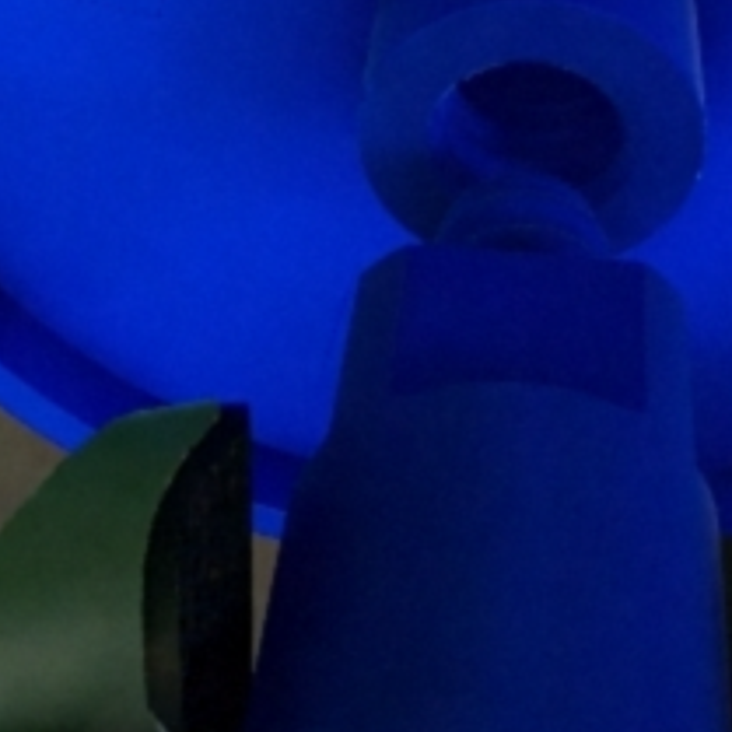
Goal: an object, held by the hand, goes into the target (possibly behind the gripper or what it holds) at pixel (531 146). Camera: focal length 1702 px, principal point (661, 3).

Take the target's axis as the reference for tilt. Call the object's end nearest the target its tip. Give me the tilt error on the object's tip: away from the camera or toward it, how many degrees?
Away from the camera, 2°

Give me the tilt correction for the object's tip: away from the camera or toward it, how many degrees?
Toward the camera, 2°

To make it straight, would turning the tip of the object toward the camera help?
Yes

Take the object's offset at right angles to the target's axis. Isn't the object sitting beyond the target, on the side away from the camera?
Yes
